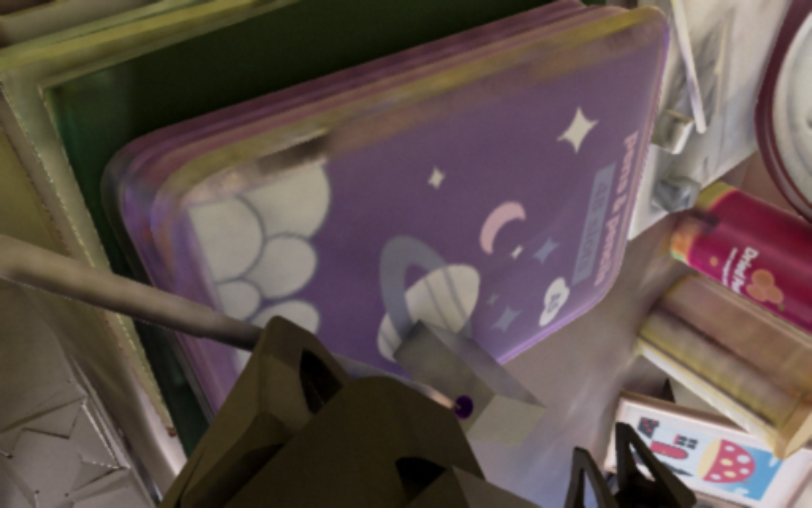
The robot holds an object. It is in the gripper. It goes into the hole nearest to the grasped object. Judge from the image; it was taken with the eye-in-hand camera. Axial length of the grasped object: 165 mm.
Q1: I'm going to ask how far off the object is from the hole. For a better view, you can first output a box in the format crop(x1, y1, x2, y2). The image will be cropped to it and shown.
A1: crop(370, 310, 530, 470)
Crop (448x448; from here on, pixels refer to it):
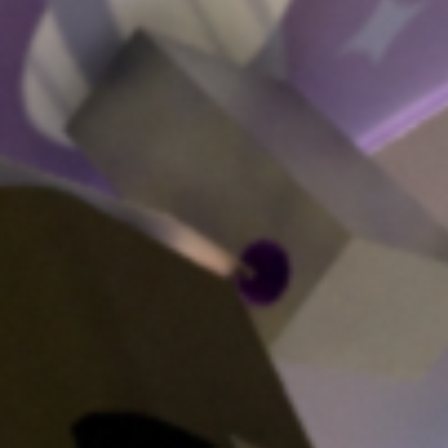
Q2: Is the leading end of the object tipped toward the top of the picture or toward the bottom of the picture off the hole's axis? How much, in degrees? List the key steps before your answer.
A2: Leading end at [252, 273]
10 mm back along its center line: [211, 259]
If it were straight, that would be at [211, 264]
The difference has a component of 4.2 px toward the top of the picture
At about 7.72 px/mm, that's 4.2 / 7.72 = 0.5 mm
Its back end leans asin(0.5 / 10) = 3° that way, so its leading end points toward the bottom of the picture
Answer: 3° down
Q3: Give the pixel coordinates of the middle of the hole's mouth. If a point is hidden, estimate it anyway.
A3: [262, 272]
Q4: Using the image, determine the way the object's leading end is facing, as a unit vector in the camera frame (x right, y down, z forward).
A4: [0.61, 0.36, 0.71]
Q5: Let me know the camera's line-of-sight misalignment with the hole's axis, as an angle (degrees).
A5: 33
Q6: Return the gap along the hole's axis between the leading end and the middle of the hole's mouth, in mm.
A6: 2.9
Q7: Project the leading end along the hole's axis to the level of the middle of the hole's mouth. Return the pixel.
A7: [263, 275]
